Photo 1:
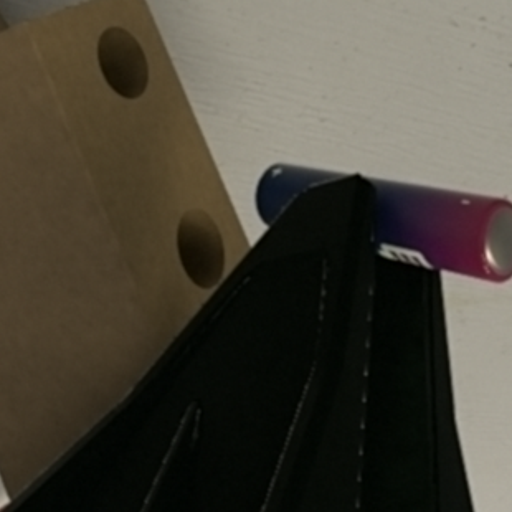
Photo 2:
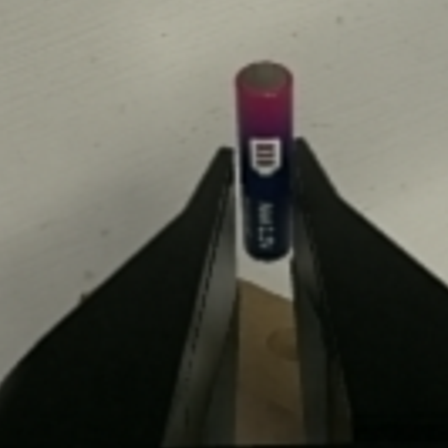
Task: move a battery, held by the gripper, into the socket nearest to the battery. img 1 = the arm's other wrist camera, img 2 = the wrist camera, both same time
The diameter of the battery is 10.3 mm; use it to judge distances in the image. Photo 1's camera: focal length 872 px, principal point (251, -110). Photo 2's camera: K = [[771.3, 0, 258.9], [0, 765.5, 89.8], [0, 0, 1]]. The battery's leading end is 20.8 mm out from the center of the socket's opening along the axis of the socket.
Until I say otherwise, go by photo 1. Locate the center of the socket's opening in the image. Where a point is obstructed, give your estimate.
(201, 247)
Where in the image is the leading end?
(271, 193)
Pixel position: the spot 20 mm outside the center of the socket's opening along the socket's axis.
(294, 219)
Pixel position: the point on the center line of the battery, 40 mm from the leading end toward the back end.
(475, 234)
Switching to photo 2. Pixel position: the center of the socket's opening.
(298, 344)
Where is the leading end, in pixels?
(268, 248)
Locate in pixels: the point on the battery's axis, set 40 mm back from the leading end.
(264, 97)
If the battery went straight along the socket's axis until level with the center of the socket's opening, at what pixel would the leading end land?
(261, 340)
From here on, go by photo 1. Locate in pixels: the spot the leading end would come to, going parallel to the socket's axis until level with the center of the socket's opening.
(174, 224)
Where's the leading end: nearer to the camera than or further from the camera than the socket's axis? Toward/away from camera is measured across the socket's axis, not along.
Nearer
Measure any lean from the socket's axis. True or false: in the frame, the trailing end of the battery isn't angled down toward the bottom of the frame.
False
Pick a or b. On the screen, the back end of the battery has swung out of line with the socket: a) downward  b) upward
a
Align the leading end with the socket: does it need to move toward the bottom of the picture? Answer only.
Yes
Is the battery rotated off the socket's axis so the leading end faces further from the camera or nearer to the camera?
Further
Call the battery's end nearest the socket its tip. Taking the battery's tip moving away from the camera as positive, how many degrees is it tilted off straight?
20°
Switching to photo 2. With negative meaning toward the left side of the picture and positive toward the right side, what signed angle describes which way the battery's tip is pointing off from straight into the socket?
+3°
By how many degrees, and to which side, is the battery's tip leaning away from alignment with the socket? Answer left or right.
3 degrees, right
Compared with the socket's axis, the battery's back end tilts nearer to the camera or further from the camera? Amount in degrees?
Nearer, 26 deg
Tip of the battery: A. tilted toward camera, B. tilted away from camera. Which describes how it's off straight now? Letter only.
B
